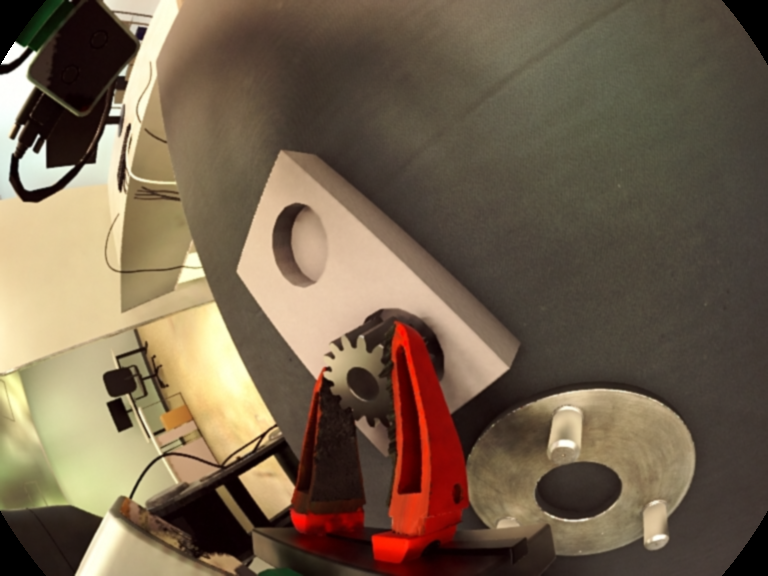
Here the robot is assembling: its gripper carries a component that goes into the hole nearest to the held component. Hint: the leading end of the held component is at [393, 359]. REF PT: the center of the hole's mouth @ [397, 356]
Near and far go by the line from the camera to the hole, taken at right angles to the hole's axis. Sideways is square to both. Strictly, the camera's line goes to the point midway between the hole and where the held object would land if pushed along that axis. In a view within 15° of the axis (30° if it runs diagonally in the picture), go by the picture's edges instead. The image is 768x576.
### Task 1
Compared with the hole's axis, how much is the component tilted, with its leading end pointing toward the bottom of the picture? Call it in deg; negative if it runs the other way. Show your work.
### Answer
Leading end at [393, 359]
20 mm back along its center line: [369, 379]
If it were straight, that would be at [368, 378]
The difference has a component of 1.3 px toward the bottom of the picture
At about 2.44 px/mm, that's 1.3 / 2.44 = 0.5 mm
Its back end leans asin(0.5 / 20) = 1° that way, so its leading end points toward the top of the picture
Answer: -1
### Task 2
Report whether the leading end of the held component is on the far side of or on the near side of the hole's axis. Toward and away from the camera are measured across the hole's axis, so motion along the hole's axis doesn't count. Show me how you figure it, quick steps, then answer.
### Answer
Leading end at [393, 359], hole at [397, 356]
Gap along the axis ≈ 0.9 mm
Pushed straight in, it lands at [394, 358]
Its miss has a component of 3.6 px to the far side
Scale that way ≈ 1.68 px/mm
Offset = 3.6 / 1.68 = 2.1 mm
Answer: far side
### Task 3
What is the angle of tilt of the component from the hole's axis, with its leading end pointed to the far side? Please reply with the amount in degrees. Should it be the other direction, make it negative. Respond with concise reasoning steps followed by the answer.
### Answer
If it were straight, the component would be seen about 40° from end-on
It's seen about 40° from end-on
Its back end leans 40 - 40 = 0°
Answer: 0
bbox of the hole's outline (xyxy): [357, 308, 444, 400]
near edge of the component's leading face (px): [425, 335]
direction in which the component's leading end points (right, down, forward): [0.52, -0.22, 0.83]
